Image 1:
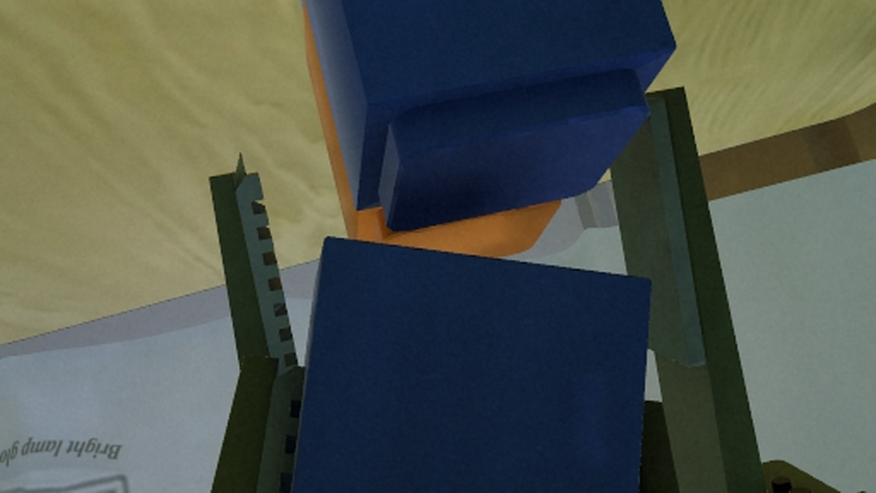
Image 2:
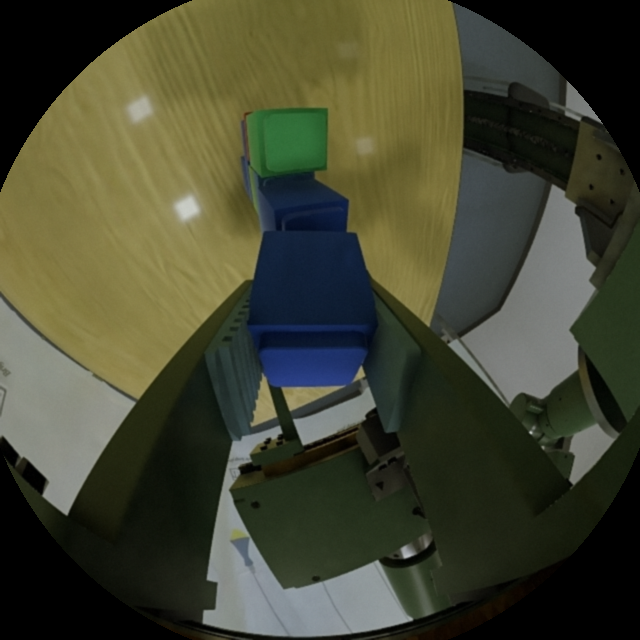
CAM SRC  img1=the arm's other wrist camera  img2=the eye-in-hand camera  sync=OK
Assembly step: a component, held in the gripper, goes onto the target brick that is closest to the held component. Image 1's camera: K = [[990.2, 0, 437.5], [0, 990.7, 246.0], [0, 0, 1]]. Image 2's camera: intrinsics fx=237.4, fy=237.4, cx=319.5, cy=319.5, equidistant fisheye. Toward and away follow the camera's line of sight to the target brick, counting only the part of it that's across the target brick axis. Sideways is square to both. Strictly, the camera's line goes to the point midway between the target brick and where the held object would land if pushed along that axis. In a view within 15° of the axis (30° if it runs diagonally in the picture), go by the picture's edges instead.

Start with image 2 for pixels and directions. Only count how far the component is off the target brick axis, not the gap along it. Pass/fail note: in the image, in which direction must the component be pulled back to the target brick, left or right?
Right

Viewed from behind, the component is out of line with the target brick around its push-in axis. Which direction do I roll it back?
Counterclockwise

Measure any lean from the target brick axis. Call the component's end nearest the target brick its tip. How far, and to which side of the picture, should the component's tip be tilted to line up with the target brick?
20° to the left

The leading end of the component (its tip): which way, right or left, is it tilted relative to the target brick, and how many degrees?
Right, 20°

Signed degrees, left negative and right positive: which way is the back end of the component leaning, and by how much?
-20°
